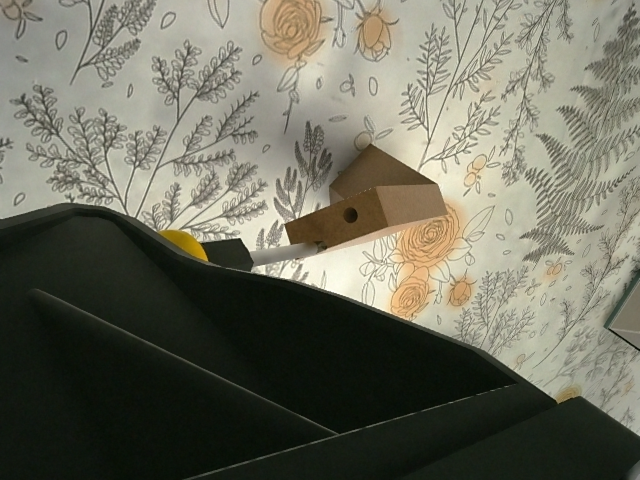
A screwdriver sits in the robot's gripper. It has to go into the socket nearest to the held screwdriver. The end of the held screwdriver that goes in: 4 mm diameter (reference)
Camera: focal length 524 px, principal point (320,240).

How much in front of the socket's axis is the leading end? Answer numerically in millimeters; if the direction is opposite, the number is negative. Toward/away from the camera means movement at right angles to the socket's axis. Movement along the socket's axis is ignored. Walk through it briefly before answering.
Leading end at (326,245), socket at (350,215)
Gap along the axis ≈ 3.2 mm
Pushed straight in, it lands at (331,244)
Its miss has a component of 24.4 px away from the viewer
Scale that way ≈ 2.8 px/mm
Offset = 24.4 / 2.8 = 8.7 mm
So: -8.7

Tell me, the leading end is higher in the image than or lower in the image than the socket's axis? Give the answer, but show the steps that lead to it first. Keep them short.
Leading end at (326,245), socket at (350,215)
Gap along the axis ≈ 3.2 mm
Pushed straight in, it lands at (331,244)
Its miss has a component of 25.3 px toward the bottom of the picture
Scale that way ≈ 3.18 px/mm
Offset = 25.3 / 3.18 = 8.0 mm
So: lower
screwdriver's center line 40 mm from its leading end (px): (247,259)
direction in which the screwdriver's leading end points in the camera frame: [0.49, -0.08, 0.87]
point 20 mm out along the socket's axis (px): (317,219)
